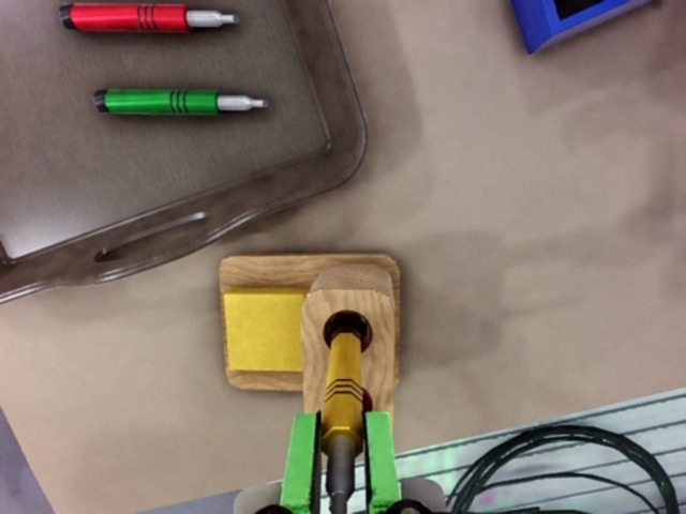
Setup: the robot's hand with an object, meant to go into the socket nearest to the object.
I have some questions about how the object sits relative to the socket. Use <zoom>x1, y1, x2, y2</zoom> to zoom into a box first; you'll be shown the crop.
<zoom>290, 290, 400, 400</zoom>
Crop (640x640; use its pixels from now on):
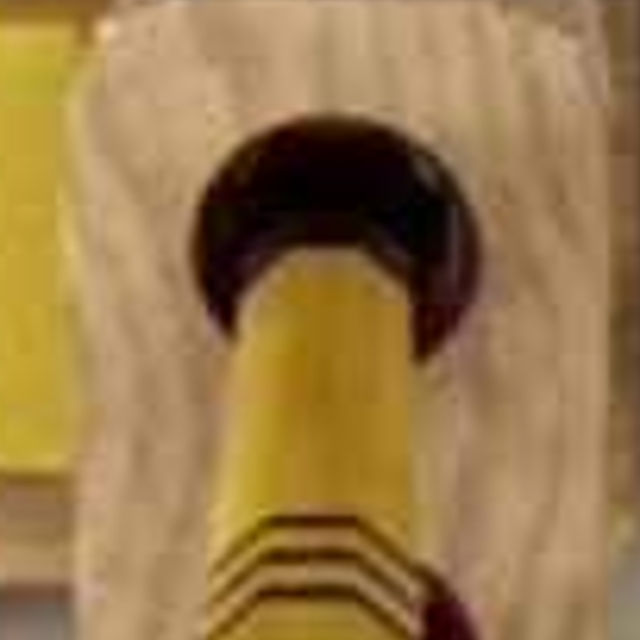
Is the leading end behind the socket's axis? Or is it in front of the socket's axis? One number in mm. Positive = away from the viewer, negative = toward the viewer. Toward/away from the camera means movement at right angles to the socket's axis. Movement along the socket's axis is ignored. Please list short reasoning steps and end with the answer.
Leading end at [328, 281], socket at [334, 252]
Gap along the axis ≈ 7.0 mm
Pushed straight in, it lands at [334, 250]
Its miss has a component of 2.5 px toward the viewer
Scale that way ≈ 11.19 px/mm
Offset = 2.5 / 11.19 = 0.2 mm
So: -0.2
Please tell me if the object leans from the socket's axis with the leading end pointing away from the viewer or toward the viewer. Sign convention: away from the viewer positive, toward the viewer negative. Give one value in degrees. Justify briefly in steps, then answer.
If it were straight, the object would be seen about 22° from end-on
It's seen about 25° from end-on
Its rear end leans 25 - 22 = 3° away from the viewer, so its leading end points toward the viewer
So: -3
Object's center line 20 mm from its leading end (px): [323, 398]
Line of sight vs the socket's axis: 22°
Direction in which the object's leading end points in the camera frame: [0.03, -0.25, 0.97]
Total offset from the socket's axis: 0.2 mm
